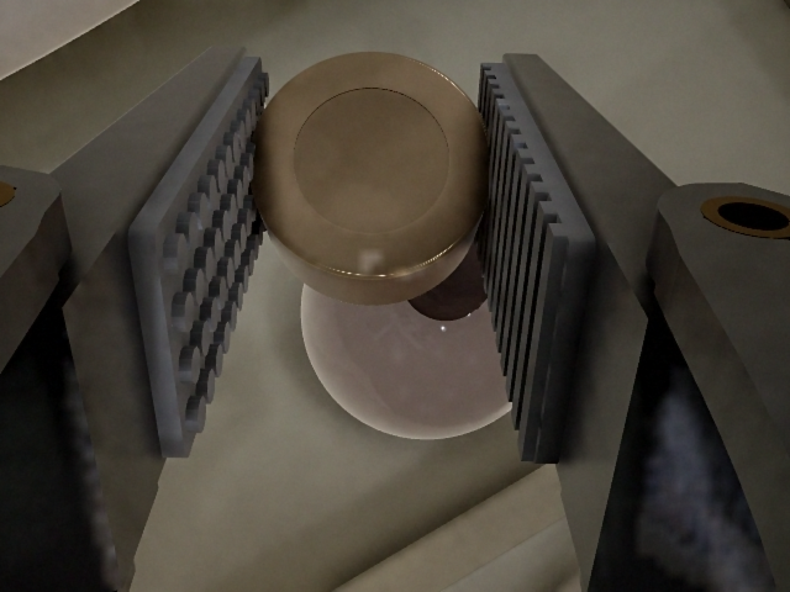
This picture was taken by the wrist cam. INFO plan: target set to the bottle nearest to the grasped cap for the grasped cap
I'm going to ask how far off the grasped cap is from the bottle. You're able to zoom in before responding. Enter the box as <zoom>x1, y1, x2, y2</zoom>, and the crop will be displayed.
<zoom>130, 30, 600, 500</zoom>
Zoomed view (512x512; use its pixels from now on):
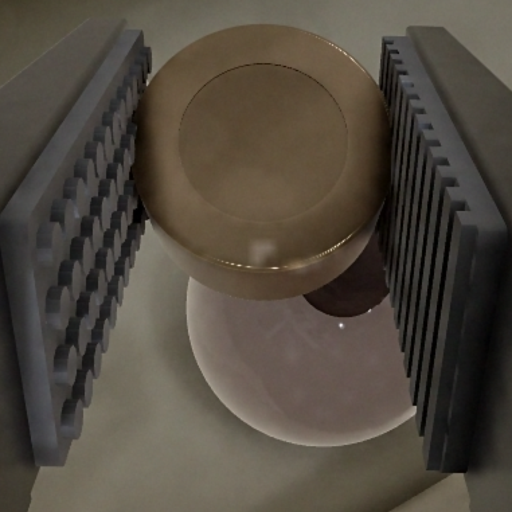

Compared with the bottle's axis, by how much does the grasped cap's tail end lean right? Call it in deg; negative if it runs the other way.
0

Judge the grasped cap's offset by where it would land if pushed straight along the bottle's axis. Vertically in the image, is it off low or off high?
Low

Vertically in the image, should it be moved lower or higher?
Higher

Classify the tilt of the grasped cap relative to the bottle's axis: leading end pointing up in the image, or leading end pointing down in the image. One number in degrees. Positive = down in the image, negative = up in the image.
4

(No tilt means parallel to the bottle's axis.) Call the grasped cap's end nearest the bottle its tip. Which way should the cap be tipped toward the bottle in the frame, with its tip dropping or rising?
rising

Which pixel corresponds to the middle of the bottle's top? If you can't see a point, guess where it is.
[355, 243]

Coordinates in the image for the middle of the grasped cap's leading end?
[264, 188]

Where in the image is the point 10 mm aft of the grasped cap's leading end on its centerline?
[263, 157]

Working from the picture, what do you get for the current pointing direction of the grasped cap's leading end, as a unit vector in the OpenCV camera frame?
[-0.02, 0.24, 0.97]

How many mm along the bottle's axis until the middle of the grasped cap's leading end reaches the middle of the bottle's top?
Hard to tell from nearly end-on: about 56 to 73 mm. A look from the side would help.

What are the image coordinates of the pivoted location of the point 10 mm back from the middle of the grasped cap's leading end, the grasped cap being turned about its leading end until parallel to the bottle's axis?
[263, 163]

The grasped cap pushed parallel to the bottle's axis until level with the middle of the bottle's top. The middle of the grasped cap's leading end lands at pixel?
[265, 273]
